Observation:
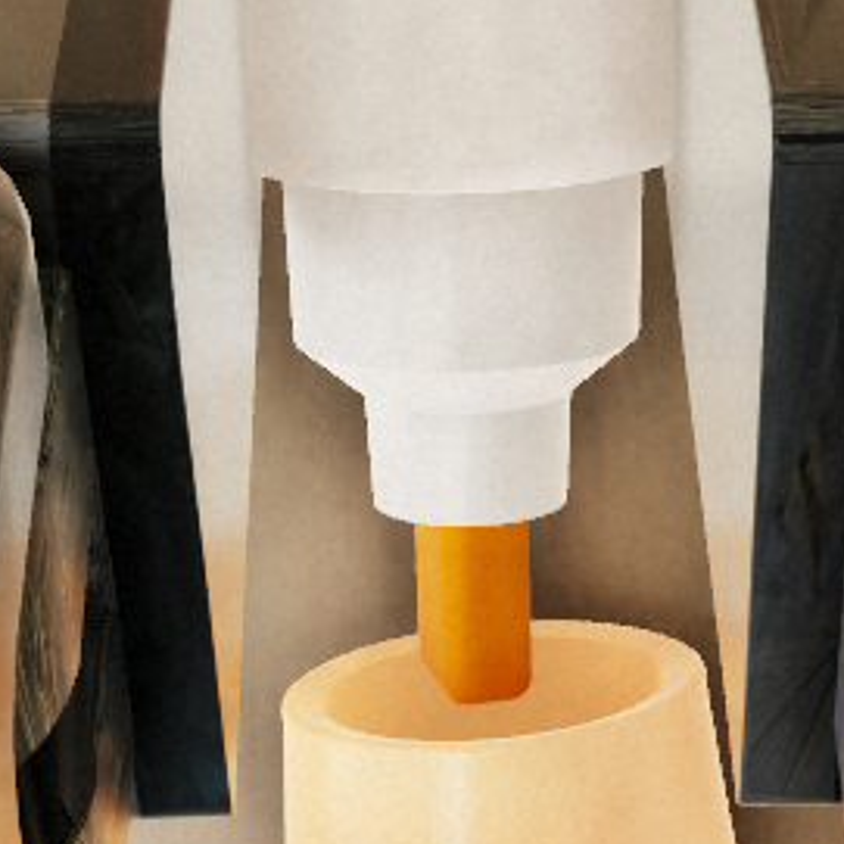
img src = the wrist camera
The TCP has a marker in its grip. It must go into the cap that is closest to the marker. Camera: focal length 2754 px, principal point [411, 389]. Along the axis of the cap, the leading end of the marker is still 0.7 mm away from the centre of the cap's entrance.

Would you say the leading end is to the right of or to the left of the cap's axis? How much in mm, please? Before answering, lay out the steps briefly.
Leading end at [475, 686], cap at [492, 679]
Gap along the axis ≈ 0.7 mm
Pushed straight in, it lands at [477, 704]
Its miss has a component of 17.7 px to the left
Scale that way ≈ 27.44 px/mm
Offset = 17.7 / 27.44 = 0.6 mm
=> 0.6 mm left
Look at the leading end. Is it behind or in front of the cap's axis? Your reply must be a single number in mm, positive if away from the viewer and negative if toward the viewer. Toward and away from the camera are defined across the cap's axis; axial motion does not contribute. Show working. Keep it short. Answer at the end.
Leading end at [475, 686], cap at [492, 679]
Gap along the axis ≈ 0.7 mm
Pushed straight in, it lands at [477, 704]
Its miss has a component of 23.8 px toward the viewer
Scale that way ≈ 7.95 px/mm
Offset = 23.8 / 7.95 = 3.0 mm
=> -3.0
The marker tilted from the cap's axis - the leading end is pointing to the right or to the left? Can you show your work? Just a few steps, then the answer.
Leading end at [475, 686]
20 mm back along its center line: [461, 133]
If it were straight, that would be at [421, 131]
The difference has a component of 39.0 px to the right
At about 29.1 px/mm, that's 39.0 / 29.1 = 1.3 mm
Its tail end leans asin(1.3 / 20) = 4° that way, so its leading end points to the left
=> left
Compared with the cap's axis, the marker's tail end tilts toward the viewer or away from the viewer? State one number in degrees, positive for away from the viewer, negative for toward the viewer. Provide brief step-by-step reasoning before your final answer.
If it were straight, the marker would be seen about 73° from end-on
It's seen about 70° from end-on
Its tail end leans 73 - 70 = 3° toward the viewer, so its leading end points away from the viewer
=> -3
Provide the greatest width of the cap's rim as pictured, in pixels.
346
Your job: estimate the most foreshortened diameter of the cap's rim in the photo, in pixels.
99
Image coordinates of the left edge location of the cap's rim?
[319, 695]
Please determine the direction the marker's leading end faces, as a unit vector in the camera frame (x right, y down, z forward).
[0.03, 0.97, 0.23]
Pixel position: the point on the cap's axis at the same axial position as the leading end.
[490, 662]
